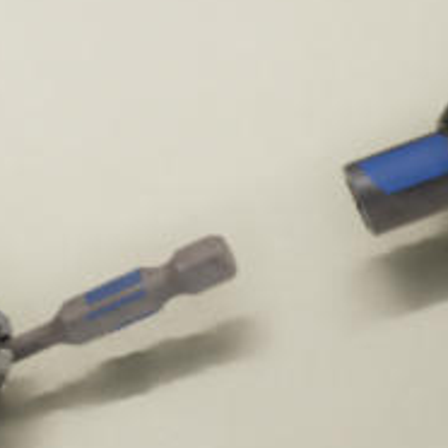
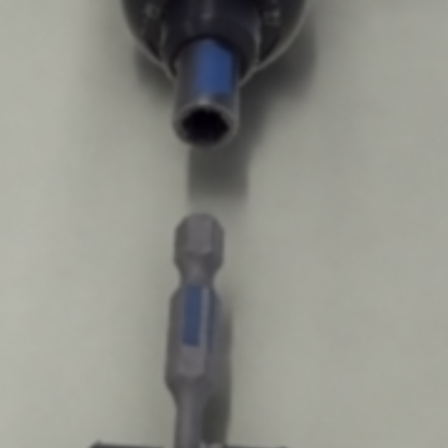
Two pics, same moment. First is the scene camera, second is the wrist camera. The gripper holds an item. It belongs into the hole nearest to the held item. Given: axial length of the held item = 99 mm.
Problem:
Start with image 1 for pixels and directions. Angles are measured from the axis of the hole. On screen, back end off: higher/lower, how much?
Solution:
Lower, 4°
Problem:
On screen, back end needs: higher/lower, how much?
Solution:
Higher, 4°
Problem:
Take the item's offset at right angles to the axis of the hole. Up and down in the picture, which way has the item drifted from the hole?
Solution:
Down
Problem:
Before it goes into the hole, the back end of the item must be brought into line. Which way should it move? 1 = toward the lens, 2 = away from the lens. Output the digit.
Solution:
1
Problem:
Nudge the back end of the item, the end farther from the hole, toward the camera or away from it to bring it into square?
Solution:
Toward the camera
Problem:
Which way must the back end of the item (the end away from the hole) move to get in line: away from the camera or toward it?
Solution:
Toward it
